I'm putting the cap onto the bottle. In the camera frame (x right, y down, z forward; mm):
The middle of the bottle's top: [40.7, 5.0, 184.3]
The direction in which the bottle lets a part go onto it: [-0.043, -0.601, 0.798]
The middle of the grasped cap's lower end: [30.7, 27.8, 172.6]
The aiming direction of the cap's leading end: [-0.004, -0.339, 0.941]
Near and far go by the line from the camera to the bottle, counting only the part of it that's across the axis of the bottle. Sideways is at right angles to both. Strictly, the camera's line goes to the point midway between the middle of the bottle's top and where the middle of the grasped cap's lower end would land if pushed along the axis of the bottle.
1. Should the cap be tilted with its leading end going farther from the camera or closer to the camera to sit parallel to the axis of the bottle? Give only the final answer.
closer

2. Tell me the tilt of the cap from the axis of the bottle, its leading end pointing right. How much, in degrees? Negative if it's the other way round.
-3

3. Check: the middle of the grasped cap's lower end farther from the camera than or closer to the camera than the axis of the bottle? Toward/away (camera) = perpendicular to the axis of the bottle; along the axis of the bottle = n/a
farther

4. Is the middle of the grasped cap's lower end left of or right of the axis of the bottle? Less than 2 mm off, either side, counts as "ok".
left
